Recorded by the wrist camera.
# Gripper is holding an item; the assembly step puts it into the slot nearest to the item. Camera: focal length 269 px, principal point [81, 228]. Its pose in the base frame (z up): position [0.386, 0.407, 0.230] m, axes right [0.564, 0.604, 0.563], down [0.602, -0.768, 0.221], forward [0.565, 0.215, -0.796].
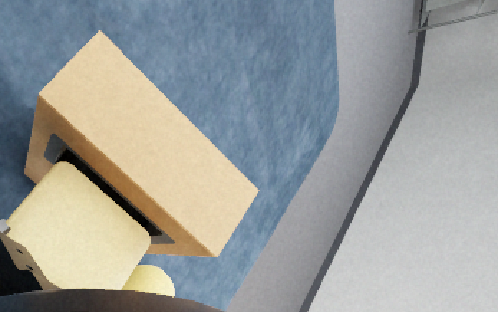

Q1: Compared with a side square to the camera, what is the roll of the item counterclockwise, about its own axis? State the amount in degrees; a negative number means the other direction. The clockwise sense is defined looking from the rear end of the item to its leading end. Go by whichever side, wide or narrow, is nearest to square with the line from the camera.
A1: -11.5

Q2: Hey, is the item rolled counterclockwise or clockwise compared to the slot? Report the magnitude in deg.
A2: 2.0° clockwise

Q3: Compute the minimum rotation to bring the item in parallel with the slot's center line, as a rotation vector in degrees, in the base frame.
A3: [2, 0, 0]

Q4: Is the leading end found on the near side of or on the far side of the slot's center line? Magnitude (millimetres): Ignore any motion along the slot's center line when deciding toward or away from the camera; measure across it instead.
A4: Hard to tell from this view: somewhere between 7.0 mm to the near side and 4.0 mm to the far side. A closer look or another angle would help.

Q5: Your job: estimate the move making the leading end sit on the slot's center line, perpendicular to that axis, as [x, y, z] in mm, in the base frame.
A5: [-0.6, 0.0, 0.0]

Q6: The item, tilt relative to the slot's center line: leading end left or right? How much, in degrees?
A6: 1.0° left

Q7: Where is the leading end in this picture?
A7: [102, 201]

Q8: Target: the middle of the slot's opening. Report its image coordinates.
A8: [105, 196]

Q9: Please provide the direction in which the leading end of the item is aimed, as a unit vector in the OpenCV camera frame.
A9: [0.59, -0.77, 0.24]

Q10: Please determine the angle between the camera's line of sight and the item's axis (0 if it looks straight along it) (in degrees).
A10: 68.8

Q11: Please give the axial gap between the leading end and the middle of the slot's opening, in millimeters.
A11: 3.5

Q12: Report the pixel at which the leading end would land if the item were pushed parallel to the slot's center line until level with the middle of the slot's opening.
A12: [106, 197]

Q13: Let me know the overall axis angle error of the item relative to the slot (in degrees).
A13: 1.9
